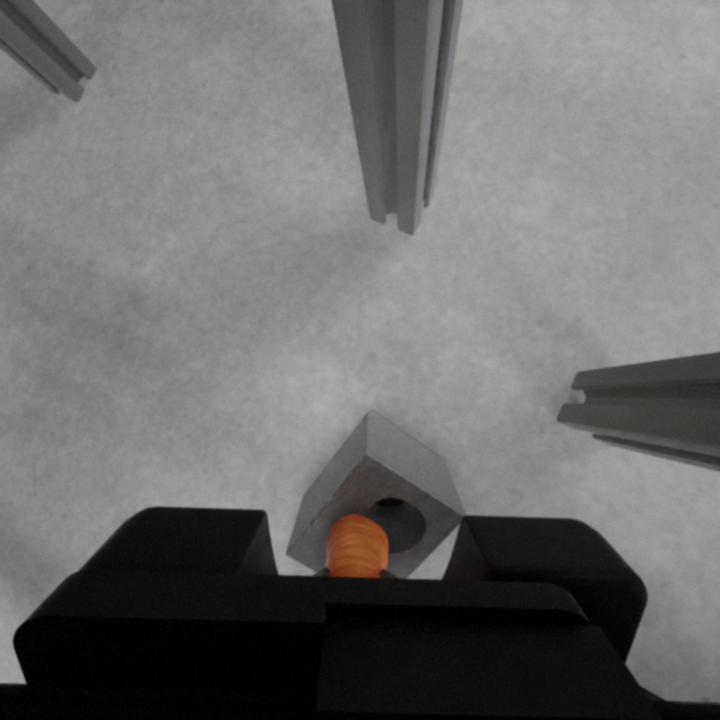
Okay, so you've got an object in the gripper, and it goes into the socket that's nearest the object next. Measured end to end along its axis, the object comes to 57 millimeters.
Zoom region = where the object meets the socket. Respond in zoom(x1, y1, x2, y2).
zoom(190, 410, 450, 670)
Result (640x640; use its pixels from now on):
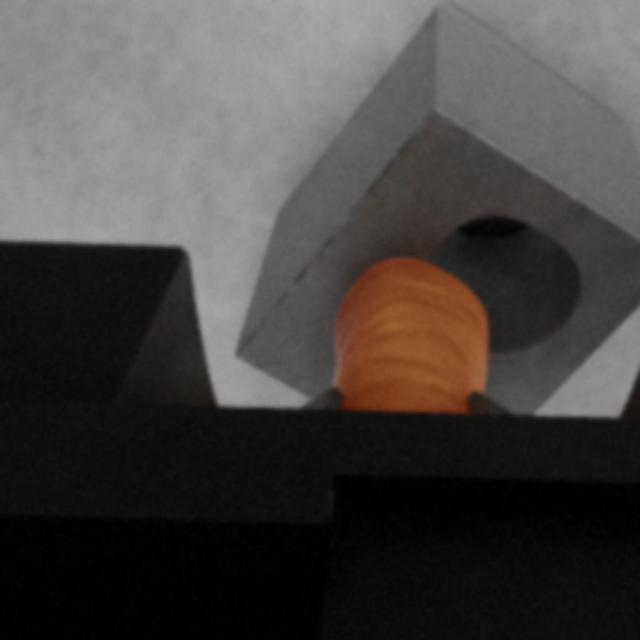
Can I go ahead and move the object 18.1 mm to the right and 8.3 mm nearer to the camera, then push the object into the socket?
No. Tilt the object's tail end 5 degrees further from the camera, pivoting on its leading end. Then make that move, and slide it straight in.
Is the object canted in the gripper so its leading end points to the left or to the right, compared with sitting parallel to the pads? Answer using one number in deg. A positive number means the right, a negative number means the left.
+1
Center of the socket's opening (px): (497, 286)
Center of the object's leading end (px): (408, 322)
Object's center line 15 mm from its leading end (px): (405, 381)
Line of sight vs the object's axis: 40 degrees
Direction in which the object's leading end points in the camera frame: [0.02, -0.18, 0.98]
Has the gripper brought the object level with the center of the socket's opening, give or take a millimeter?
Yes
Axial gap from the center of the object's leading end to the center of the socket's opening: 0.9 mm
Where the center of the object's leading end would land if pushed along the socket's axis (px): (408, 319)
